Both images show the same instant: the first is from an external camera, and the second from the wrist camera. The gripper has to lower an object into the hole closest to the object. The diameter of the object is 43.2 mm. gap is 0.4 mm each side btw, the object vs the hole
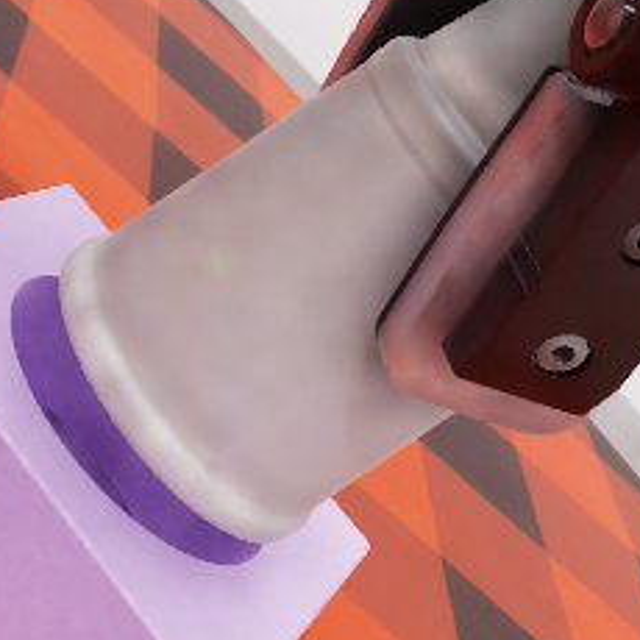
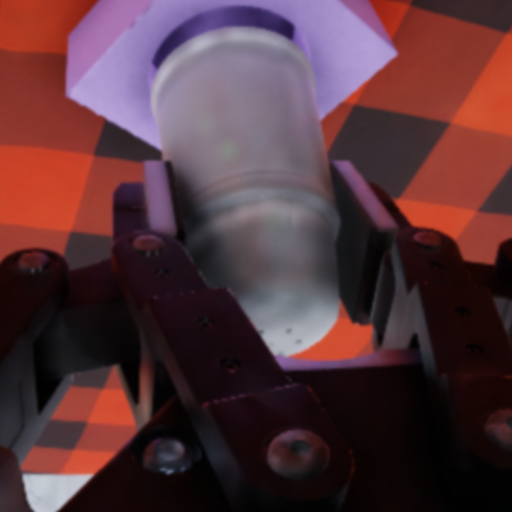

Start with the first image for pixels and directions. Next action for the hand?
Tilt the object's rear end 4 degrees toward the top of the picture, pivoting on its leading end. Shift the object 1 mm toward the top of the picture. Then slide it straight in.
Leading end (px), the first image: [174, 390]
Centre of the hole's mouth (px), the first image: [140, 412]
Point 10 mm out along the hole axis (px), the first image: [196, 366]
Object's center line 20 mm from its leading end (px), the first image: [303, 303]
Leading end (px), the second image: [232, 90]
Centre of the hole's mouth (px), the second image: [231, 76]
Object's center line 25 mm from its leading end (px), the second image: [245, 162]
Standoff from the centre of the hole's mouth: 6 mm
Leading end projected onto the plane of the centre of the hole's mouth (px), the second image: [229, 77]
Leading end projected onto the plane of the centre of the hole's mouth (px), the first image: [143, 415]
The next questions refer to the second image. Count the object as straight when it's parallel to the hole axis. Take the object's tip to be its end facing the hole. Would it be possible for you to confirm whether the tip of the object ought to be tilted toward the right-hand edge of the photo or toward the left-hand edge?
It ought to be tilted toward the left-hand edge.
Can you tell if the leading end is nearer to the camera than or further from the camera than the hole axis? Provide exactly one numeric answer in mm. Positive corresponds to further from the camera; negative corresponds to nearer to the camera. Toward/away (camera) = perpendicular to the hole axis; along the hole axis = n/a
0
